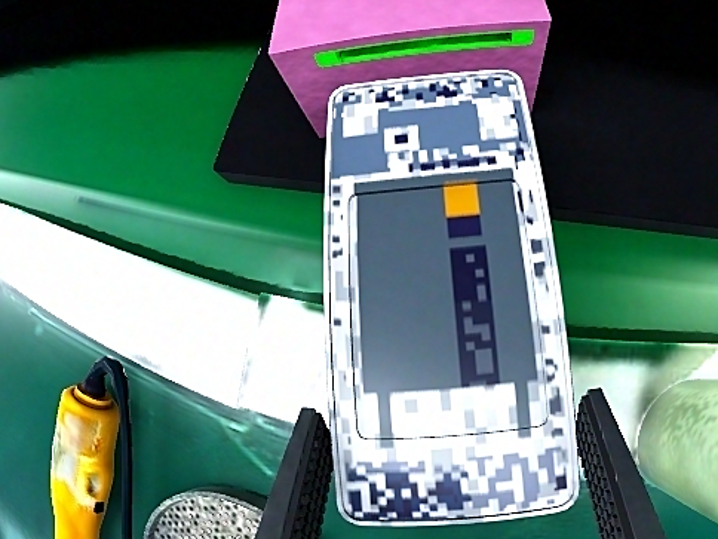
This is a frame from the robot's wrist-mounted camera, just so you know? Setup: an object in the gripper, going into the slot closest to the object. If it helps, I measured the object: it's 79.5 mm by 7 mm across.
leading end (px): x=424, y=79
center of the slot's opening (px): x=423, y=45
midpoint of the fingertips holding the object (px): x=451, y=404
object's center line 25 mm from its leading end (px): x=428, y=130
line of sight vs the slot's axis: 47°
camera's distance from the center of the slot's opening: 19.6 cm
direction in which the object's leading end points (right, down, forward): [-0.08, -0.93, 0.35]
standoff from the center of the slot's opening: 23 mm
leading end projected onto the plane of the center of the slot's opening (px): x=421, y=40
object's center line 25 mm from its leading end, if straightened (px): x=428, y=130
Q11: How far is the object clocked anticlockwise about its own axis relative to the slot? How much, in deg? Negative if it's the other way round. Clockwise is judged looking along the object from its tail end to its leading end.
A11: -1
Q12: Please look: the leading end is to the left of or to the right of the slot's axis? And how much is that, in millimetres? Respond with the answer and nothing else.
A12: 1 mm left
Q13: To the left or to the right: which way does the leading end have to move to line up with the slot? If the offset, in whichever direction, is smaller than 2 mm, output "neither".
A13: neither
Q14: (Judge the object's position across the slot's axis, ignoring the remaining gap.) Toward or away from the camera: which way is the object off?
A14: Toward the camera
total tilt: 0°
